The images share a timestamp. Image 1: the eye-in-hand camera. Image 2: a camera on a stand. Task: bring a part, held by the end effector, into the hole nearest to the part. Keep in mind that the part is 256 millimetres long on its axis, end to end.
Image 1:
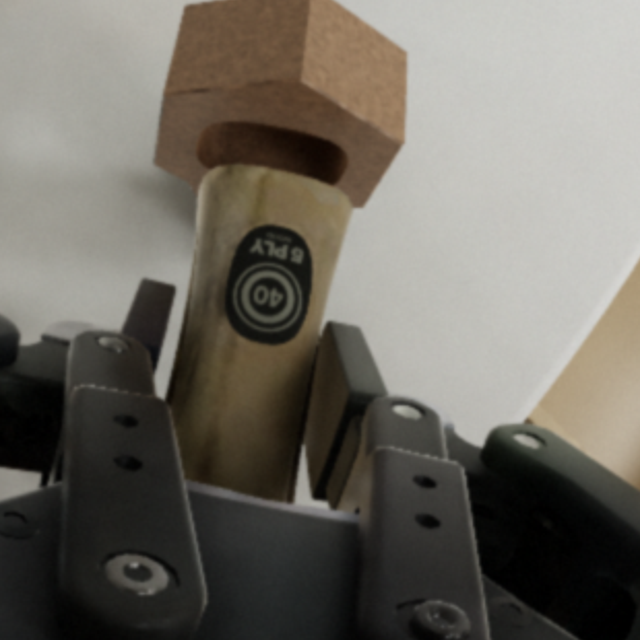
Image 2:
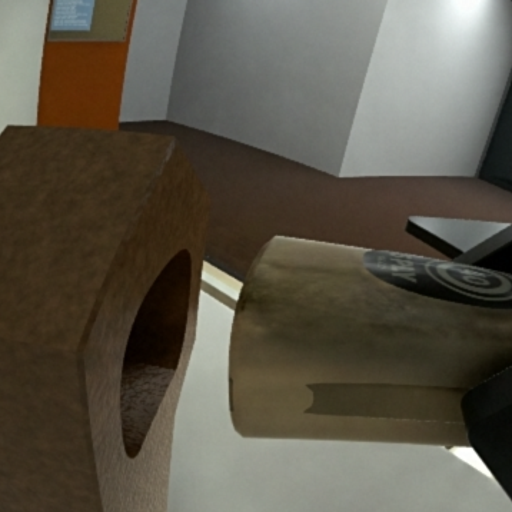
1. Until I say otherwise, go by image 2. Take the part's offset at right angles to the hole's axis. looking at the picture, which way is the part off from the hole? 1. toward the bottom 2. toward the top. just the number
2
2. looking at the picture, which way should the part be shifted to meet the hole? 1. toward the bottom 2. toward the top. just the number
1
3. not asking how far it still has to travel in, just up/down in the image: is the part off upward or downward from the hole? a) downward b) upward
b
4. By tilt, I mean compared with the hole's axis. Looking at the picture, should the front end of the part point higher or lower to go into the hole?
higher
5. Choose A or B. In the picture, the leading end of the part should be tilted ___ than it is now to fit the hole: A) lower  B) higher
B
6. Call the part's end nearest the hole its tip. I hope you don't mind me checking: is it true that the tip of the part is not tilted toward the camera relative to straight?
Yes
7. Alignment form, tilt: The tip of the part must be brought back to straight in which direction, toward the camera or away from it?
The tip must be brought back 7° toward the camera.
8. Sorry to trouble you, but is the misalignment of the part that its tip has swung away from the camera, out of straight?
Yes
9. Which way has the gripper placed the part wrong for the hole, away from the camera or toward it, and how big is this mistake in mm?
Toward the camera, 1.0 mm.
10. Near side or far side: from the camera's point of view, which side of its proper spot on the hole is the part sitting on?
Near side
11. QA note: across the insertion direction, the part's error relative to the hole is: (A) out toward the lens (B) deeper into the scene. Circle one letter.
A
